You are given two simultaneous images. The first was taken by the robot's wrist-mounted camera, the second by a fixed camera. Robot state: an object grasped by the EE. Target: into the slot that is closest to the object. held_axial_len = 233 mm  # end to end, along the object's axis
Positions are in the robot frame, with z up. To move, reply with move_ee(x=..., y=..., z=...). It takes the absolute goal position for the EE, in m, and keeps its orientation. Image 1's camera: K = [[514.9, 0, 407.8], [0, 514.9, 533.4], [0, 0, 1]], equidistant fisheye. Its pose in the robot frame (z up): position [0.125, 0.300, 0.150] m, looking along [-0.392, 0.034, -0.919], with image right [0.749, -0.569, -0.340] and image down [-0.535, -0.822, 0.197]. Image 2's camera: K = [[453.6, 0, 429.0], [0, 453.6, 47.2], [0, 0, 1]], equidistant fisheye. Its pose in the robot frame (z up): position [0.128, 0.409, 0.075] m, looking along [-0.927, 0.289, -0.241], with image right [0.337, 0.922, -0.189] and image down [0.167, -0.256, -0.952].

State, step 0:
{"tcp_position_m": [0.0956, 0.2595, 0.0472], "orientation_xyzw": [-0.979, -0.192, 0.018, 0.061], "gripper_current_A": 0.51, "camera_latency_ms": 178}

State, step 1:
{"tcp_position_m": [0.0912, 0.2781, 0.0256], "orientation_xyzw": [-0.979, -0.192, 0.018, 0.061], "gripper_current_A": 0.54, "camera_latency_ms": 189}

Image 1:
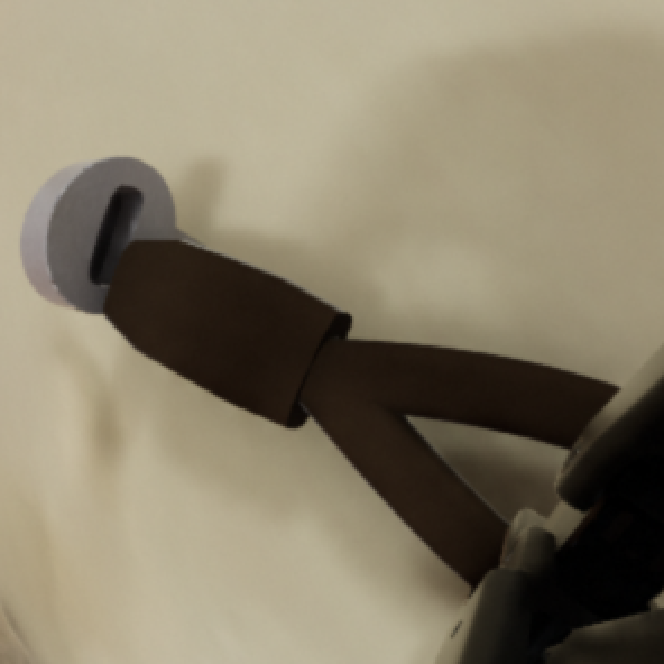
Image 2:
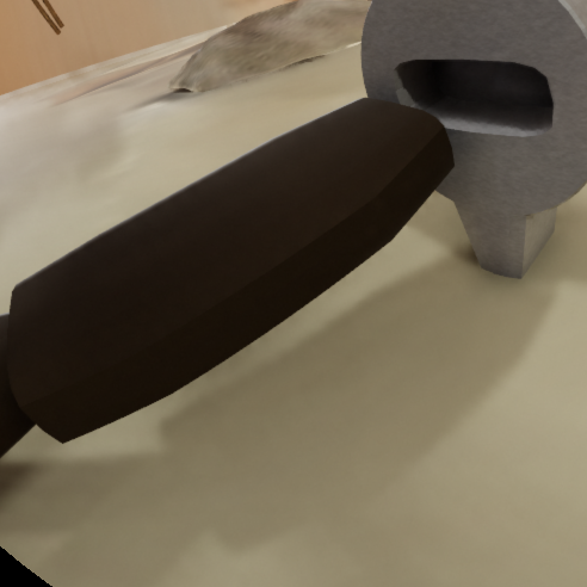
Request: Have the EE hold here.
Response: move_ee(x=0.0912, y=0.2781, z=0.0256)
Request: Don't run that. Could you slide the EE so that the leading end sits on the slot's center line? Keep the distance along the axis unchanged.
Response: move_ee(x=0.1029, y=0.2857, z=0.0325)
